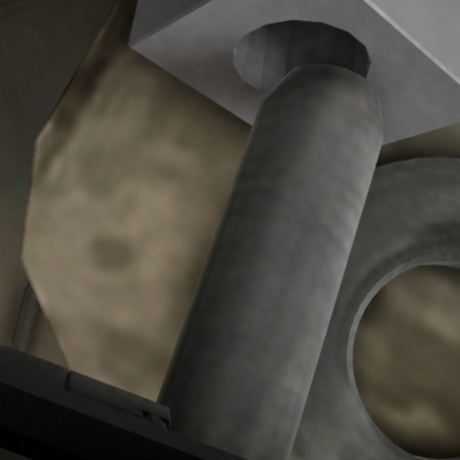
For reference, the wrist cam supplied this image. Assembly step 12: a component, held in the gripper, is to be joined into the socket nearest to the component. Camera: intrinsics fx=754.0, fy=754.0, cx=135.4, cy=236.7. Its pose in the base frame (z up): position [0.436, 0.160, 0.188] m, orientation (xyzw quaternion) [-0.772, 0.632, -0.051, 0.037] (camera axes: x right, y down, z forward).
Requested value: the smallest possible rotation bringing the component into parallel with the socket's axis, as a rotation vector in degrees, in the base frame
[2, 5, 9]
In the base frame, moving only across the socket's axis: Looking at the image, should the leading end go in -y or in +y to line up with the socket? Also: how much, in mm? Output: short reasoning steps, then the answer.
Move right ≈ -6.4 mm, along [0.05, -0.97, 0.22]
Move away from the camera ≈ -1.4 mm, along [-0.22, -0.23, -0.95]
y: -6.4 × -0.97 + -1.4 × -0.23 = 6.5 mm
=> 6.5 mm +y
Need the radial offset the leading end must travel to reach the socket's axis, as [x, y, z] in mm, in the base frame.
[0.0, 6.5, -0.1]
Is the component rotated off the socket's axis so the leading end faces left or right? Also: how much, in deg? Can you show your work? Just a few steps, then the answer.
Leading end at [331, 90]
50 mm back along its center line: [252, 333]
If it were straight, that would be at [303, 341]
The difference has a component of 51.7 px left
At about 5.93 px/mm, that's 51.7 / 5.93 = 8.7 mm
Its rear end leans asin(8.7 / 50) = 10° that way, so its leading end points right
=> 10° right
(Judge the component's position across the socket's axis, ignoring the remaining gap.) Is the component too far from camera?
Yes
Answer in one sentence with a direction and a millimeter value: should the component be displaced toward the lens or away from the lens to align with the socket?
It should be displaced 1.4 mm toward the lens.
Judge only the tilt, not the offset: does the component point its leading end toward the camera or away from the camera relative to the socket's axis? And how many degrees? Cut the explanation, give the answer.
3° toward
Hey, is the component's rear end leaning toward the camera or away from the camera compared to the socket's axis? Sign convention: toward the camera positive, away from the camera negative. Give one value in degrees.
-3
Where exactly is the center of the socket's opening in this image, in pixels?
[300, 63]
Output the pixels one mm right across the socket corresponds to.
5.2
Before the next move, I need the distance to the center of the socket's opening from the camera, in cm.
15.4 cm
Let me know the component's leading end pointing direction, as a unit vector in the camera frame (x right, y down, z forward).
[0.34, -0.90, 0.26]
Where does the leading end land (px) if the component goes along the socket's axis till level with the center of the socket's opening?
[333, 70]
